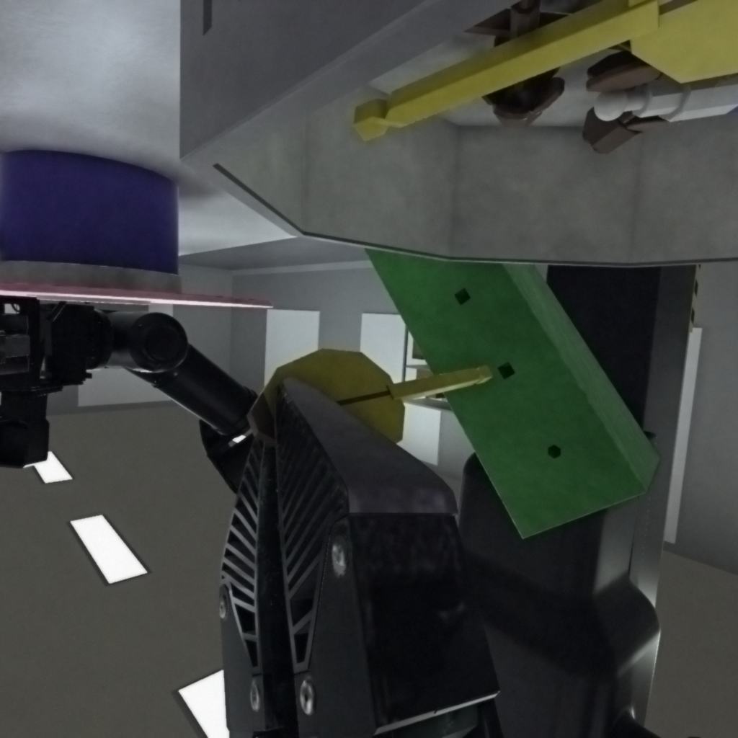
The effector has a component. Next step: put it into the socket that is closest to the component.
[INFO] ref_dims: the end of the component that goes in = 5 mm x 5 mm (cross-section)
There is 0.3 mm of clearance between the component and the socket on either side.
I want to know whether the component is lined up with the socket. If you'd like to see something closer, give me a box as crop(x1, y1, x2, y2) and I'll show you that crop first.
crop(410, 310, 530, 430)
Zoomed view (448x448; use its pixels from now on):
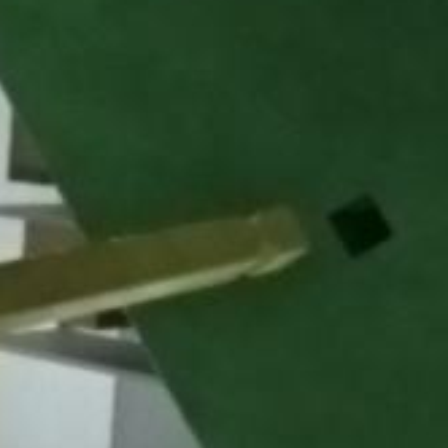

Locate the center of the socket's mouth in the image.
(360, 225)

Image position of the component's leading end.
(283, 238)

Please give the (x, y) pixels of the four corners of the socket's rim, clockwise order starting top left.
(326, 216), (368, 191), (394, 235), (351, 260)

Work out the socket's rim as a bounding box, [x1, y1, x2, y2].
[326, 191, 394, 260]

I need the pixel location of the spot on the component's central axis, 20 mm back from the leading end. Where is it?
(162, 263)

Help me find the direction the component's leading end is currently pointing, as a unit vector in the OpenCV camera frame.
[0.74, -0.12, 0.67]

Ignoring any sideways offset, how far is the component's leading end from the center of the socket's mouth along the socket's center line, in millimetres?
22 mm

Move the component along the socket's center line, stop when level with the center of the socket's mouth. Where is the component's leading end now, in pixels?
(358, 224)

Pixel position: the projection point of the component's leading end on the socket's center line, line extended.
(285, 239)

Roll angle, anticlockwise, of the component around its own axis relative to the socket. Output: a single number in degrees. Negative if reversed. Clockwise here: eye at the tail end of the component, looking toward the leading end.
0

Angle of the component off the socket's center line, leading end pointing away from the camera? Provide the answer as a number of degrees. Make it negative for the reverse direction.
-13

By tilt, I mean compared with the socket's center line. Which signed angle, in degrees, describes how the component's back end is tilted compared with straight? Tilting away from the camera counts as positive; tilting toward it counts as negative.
+13°

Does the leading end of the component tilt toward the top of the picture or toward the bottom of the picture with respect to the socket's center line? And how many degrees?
1° up

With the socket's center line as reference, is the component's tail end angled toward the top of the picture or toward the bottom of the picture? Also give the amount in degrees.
1° down

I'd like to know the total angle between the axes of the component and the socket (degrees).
13
